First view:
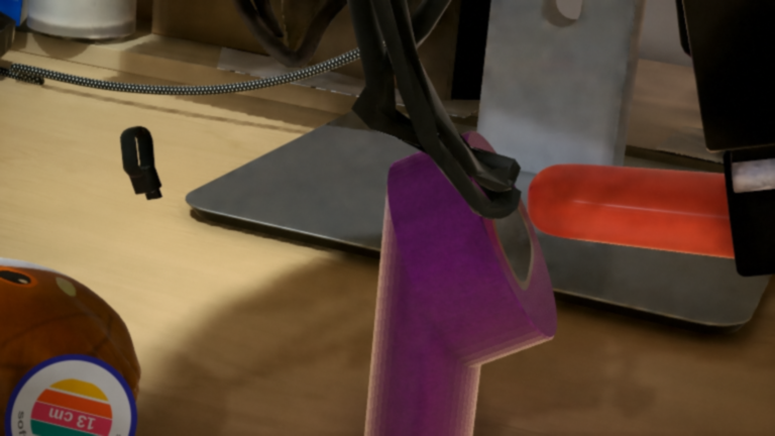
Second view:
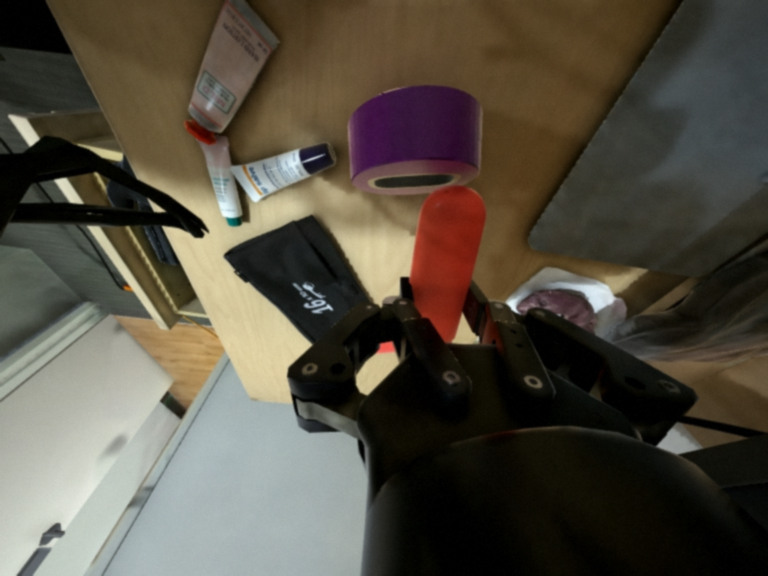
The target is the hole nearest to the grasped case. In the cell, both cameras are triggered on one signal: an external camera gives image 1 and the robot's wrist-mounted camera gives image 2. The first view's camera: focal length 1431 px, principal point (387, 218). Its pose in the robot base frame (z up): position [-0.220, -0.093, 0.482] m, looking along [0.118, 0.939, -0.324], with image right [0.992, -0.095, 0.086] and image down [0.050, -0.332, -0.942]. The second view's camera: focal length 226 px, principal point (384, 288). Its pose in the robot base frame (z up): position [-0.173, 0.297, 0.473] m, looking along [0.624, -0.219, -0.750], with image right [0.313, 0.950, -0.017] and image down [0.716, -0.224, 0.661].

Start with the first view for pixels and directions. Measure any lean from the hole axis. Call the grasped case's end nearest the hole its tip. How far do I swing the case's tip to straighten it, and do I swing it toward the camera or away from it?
3°, away from the camera
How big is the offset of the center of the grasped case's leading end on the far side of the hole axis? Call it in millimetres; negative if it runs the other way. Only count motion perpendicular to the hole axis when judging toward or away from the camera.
21.0
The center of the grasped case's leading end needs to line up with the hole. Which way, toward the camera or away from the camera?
toward
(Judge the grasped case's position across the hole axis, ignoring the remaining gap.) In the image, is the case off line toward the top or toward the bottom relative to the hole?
Toward the top
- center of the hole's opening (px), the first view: (513, 233)
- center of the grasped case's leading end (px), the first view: (528, 195)
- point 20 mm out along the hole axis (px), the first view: (576, 209)
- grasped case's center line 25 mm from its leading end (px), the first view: (610, 203)
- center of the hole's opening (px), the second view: (413, 181)
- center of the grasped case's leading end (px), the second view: (457, 186)
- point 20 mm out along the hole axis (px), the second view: (413, 220)
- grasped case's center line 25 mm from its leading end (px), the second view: (448, 232)
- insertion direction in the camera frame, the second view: [-0.04, -0.98, -0.19]
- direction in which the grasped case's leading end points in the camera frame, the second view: [0.01, -0.79, -0.61]
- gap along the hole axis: 4.3 mm
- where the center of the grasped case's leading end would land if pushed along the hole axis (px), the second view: (457, 177)
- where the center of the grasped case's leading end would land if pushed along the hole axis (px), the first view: (515, 200)
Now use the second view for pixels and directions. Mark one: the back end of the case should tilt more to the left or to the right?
right
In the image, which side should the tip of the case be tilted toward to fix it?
Left
